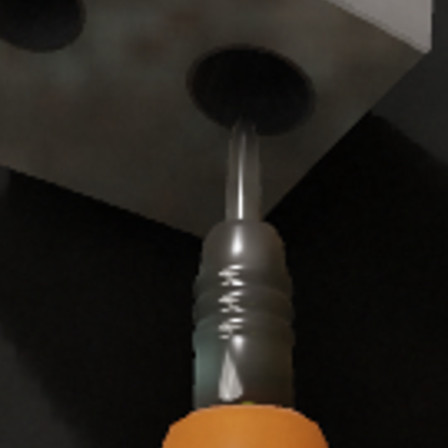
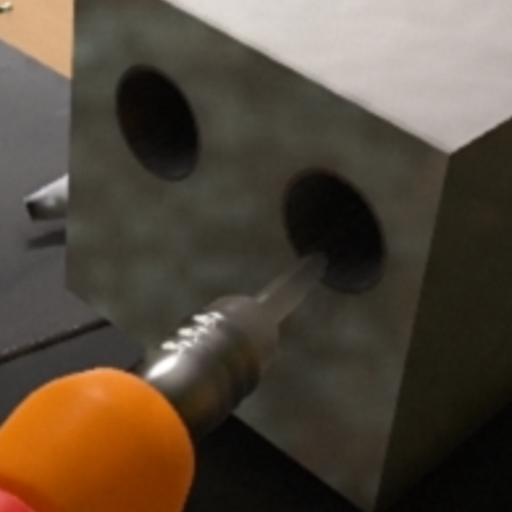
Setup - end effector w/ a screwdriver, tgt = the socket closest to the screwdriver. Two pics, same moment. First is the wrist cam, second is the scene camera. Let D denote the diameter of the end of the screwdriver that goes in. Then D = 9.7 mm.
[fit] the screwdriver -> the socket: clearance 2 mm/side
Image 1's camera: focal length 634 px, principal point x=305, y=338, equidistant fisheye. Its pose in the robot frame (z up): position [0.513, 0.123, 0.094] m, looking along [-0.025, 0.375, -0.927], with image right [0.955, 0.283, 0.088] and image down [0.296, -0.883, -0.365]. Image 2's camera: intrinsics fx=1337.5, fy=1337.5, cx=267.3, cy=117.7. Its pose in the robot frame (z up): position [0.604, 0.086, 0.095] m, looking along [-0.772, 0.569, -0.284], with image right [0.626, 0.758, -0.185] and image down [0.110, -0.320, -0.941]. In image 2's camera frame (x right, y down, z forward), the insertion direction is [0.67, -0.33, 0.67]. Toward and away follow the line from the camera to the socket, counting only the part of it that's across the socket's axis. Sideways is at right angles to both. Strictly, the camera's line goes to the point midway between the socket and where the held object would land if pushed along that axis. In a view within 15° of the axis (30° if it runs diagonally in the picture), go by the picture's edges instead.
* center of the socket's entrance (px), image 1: x=250, y=93
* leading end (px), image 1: x=244, y=115
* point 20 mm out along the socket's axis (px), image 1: x=209, y=240
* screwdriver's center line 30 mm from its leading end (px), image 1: x=243, y=366
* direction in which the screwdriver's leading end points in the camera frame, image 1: [-0.04, -0.94, 0.34]
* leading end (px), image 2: x=324, y=255
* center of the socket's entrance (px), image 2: x=332, y=231
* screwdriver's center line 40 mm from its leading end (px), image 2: x=103, y=460
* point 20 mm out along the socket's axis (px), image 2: x=204, y=309
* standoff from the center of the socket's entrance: 1.6 mm
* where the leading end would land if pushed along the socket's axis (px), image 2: x=334, y=250
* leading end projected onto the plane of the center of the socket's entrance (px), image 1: x=247, y=106
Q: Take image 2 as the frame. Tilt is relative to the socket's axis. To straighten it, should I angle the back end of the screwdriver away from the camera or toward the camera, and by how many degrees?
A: Away from the camera, 9 degrees
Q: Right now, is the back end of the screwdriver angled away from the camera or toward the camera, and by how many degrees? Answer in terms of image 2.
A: Toward the camera, 9 degrees
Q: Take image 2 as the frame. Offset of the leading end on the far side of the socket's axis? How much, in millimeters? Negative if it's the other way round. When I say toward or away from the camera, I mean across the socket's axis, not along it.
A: +1.4
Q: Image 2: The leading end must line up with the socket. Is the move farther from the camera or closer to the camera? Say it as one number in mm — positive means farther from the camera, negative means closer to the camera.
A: -1.4
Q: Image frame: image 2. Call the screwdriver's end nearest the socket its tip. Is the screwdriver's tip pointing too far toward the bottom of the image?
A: No
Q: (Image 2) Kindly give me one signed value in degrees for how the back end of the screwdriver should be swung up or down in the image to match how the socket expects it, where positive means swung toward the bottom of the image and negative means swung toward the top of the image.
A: -7°
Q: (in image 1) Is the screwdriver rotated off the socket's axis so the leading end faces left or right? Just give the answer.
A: left
